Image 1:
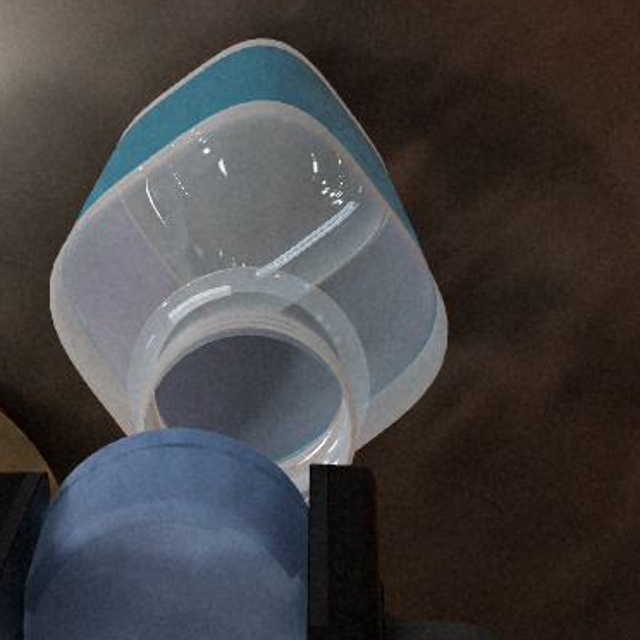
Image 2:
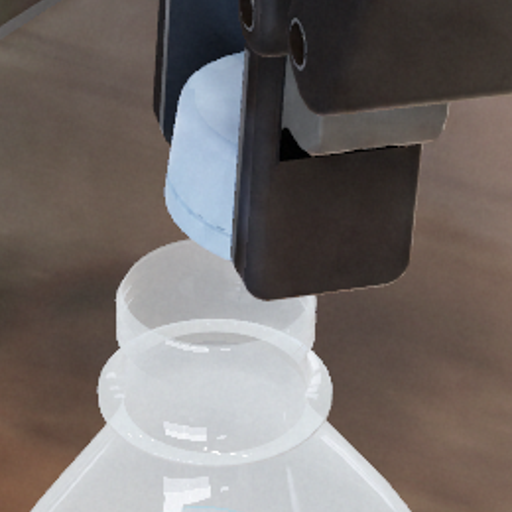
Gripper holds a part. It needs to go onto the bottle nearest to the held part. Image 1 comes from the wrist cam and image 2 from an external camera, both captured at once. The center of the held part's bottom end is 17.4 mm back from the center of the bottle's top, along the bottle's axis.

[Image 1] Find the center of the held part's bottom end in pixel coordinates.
(179, 555)
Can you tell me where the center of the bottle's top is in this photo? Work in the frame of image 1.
(247, 434)
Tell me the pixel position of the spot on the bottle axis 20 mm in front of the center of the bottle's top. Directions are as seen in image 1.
(245, 506)
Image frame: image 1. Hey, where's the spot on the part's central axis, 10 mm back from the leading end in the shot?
(171, 611)
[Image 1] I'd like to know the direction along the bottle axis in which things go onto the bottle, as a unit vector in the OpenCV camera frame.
[-0.04, -0.07, 1.00]
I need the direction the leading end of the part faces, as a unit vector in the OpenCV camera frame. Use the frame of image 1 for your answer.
[-0.02, -0.19, 0.98]
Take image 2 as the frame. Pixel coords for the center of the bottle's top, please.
(216, 293)
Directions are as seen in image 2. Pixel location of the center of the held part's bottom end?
(282, 208)
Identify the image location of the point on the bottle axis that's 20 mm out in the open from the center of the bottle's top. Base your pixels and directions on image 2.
(217, 169)
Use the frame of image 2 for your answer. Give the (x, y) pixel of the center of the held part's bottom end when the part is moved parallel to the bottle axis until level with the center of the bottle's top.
(279, 316)
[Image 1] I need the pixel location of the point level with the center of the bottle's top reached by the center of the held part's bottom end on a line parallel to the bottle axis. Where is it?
(187, 488)
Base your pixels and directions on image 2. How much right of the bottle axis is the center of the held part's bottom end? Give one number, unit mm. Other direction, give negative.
8.5
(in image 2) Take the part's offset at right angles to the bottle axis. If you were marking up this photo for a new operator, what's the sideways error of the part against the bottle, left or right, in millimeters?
Right, 8.5 mm
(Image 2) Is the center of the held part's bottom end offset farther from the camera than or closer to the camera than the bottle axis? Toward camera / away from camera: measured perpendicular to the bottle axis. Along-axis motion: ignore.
Closer
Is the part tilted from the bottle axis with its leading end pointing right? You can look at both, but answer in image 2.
No
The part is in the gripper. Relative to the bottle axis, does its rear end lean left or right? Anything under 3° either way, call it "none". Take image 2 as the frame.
Right
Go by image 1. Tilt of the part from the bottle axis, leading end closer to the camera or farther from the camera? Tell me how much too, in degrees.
Closer, 6°
